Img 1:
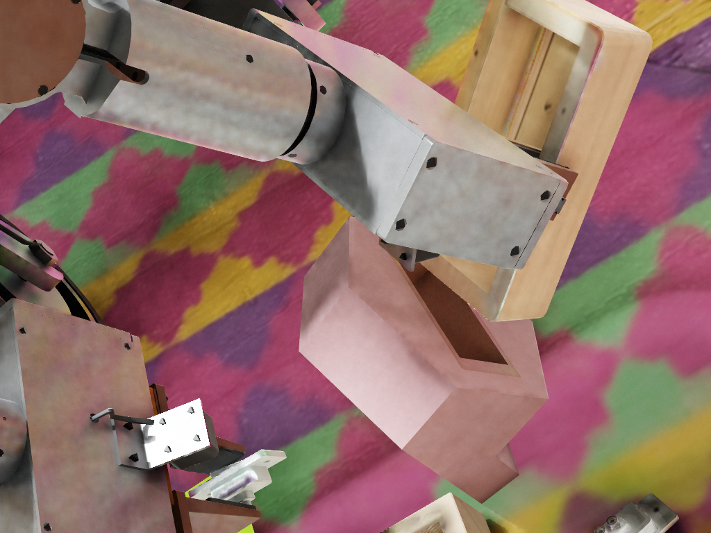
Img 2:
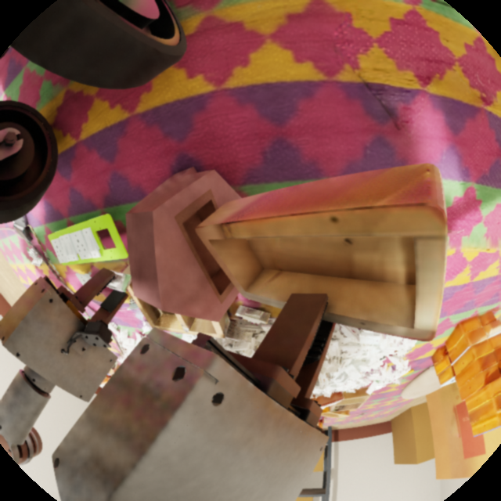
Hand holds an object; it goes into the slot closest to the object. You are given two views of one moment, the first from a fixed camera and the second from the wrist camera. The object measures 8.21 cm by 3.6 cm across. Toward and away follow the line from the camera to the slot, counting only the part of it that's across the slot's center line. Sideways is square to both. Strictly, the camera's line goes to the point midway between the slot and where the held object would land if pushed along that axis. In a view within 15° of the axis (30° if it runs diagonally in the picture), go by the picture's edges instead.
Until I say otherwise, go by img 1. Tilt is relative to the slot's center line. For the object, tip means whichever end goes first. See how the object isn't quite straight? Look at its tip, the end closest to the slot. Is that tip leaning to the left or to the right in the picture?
Right
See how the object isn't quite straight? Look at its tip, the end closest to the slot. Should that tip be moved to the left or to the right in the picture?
Left
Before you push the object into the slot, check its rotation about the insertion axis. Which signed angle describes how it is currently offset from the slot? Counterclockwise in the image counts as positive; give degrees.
+2°
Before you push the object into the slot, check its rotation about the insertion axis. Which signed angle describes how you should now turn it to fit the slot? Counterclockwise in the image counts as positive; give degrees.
-2°
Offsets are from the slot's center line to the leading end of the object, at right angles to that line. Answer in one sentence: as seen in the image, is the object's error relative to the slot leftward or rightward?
Its error is rightward.
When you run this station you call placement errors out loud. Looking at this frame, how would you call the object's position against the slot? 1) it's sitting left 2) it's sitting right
2
